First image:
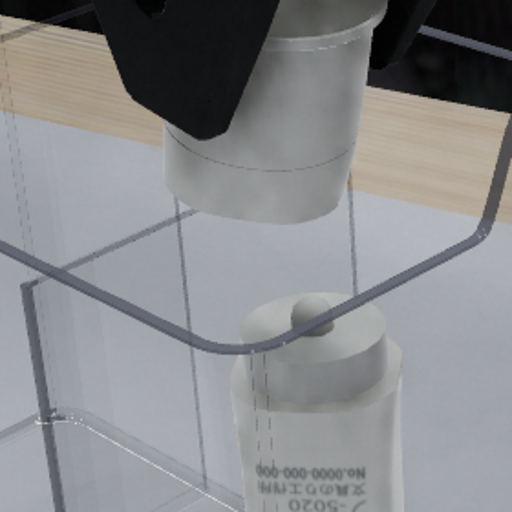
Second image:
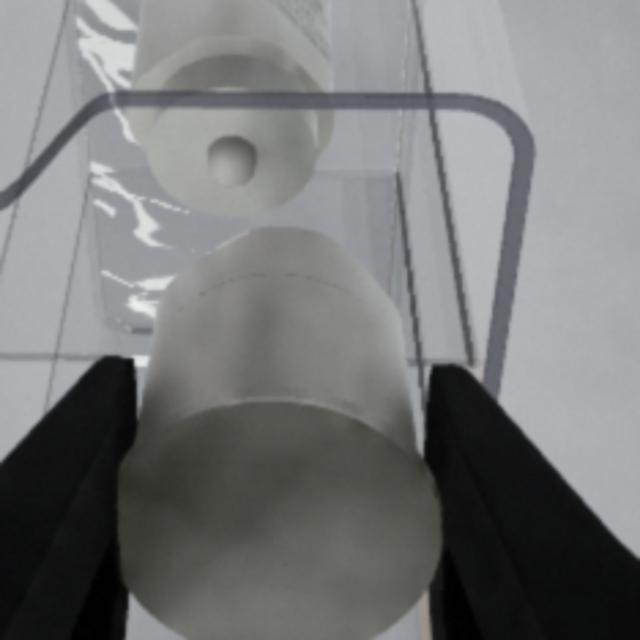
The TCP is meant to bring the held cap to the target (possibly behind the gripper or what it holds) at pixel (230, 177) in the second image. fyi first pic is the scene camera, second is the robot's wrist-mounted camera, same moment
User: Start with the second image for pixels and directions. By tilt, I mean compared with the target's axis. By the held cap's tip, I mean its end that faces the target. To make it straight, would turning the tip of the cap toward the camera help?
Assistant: Yes
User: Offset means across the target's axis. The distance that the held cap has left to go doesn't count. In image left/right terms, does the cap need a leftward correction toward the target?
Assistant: Yes
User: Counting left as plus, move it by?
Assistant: 5.4 mm
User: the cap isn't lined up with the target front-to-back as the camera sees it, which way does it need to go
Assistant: forward, toward the camera
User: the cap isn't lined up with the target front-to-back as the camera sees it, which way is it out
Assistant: back, away from the camera
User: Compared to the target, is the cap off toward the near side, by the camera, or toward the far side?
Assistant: Toward the far side, 2.2 mm.
